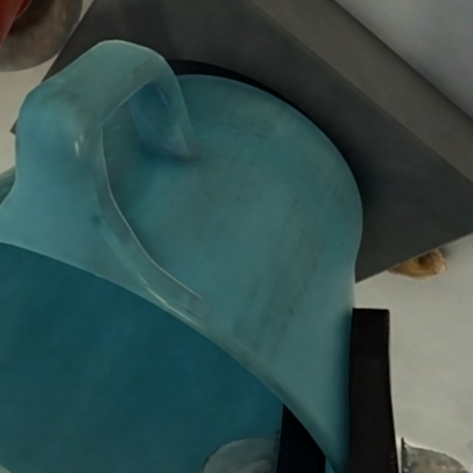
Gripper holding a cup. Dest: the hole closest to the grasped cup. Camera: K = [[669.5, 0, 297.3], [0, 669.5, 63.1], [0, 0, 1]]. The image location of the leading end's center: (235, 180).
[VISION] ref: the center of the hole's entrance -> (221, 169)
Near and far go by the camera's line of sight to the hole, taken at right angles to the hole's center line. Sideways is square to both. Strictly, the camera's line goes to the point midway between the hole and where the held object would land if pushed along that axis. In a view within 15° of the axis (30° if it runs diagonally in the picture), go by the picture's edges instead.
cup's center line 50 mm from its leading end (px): (135, 351)
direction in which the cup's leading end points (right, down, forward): [0.32, -0.54, 0.78]
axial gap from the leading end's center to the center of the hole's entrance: 4 mm
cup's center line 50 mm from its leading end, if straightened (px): (138, 364)
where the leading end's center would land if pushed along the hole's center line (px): (241, 168)
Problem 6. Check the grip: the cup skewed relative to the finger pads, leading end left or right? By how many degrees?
right, 14°
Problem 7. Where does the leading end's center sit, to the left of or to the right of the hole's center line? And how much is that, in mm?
right, 5 mm
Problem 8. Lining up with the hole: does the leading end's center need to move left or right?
left
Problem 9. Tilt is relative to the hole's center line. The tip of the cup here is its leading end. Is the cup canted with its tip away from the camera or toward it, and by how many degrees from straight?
Tip away from the camera, 5°
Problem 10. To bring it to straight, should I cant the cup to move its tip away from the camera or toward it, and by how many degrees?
Tip toward the camera, 5°
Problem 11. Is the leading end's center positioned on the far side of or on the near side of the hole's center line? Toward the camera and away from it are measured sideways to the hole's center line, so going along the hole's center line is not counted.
near side
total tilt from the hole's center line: 6°
